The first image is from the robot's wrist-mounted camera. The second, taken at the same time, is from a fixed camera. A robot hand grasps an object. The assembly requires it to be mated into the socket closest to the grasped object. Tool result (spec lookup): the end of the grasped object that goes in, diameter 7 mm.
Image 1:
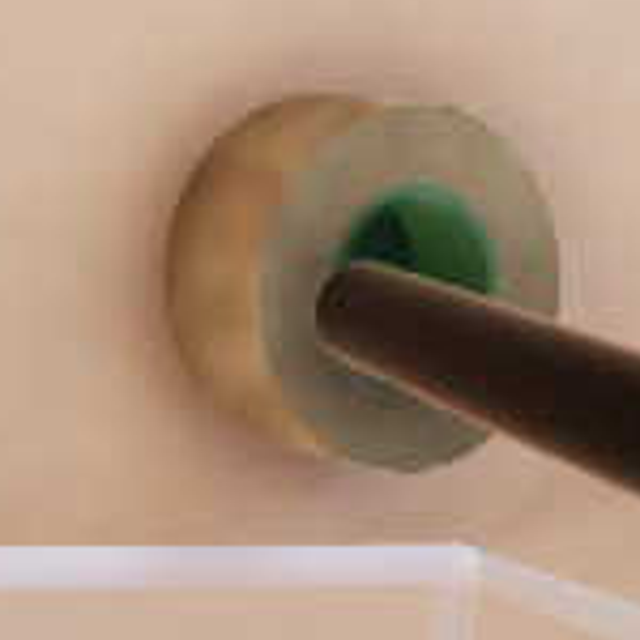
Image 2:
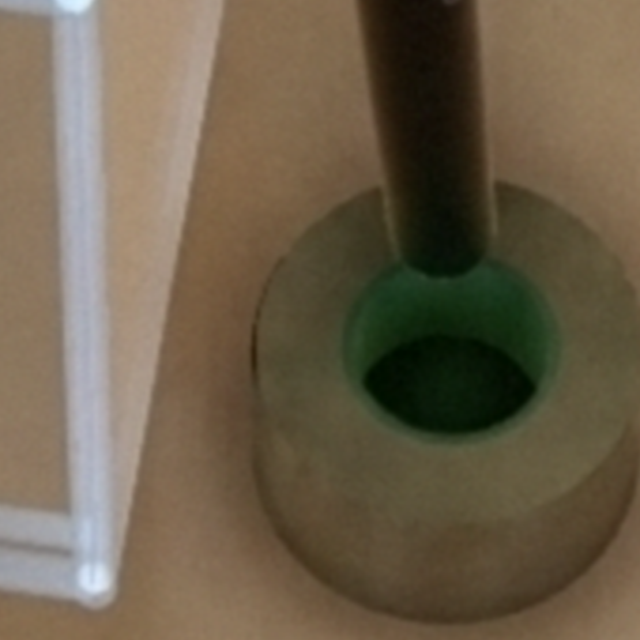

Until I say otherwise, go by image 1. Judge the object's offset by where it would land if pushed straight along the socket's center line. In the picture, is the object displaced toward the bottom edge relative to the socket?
Yes
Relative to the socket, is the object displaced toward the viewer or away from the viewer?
Toward the viewer
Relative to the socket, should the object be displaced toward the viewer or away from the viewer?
Away from the viewer
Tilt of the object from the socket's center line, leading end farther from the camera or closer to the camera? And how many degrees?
0 deg
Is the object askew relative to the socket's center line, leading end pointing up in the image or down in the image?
up
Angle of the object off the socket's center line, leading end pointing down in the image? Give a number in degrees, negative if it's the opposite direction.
-5
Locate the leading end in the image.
(346, 305)
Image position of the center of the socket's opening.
(414, 285)
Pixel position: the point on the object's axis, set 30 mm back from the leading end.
(588, 405)
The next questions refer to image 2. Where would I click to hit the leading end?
(444, 244)
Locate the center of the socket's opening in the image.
(450, 347)
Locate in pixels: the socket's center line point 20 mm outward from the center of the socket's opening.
(458, 199)
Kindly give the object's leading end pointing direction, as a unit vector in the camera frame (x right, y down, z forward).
[0.07, 0.49, 0.87]
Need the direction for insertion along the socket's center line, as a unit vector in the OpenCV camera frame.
[-0.01, 0.47, 0.88]
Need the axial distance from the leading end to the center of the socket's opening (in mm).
1.7 mm
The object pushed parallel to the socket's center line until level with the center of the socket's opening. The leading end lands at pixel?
(443, 256)
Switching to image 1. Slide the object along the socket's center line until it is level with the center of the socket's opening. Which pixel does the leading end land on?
(334, 303)
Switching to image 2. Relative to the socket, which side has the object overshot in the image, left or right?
Left
